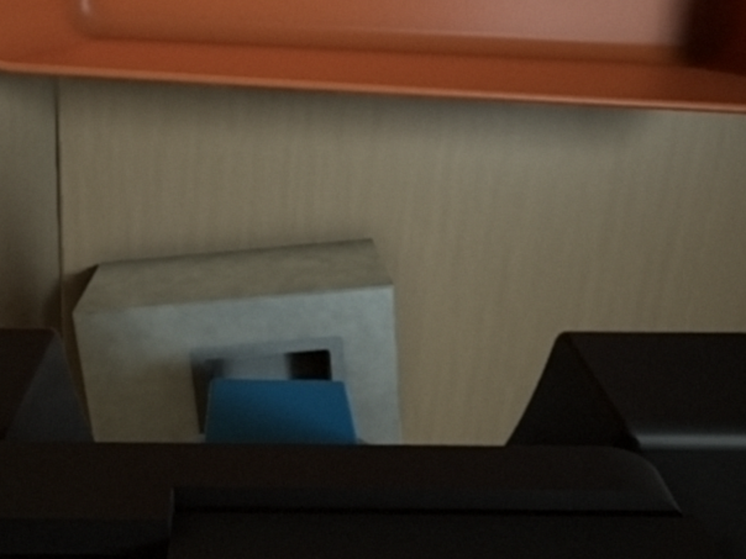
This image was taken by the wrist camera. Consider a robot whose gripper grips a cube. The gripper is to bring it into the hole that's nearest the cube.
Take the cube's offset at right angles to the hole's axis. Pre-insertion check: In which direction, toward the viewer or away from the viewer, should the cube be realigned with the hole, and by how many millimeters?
Away from the viewer, 9.2 mm
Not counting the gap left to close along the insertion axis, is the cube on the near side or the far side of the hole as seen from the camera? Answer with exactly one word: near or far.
near
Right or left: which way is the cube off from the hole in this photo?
It's off to the right.
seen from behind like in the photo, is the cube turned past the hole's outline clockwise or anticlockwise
clockwise
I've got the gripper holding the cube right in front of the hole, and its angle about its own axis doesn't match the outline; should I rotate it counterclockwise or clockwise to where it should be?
Rotate it 6.6° counterclockwise.
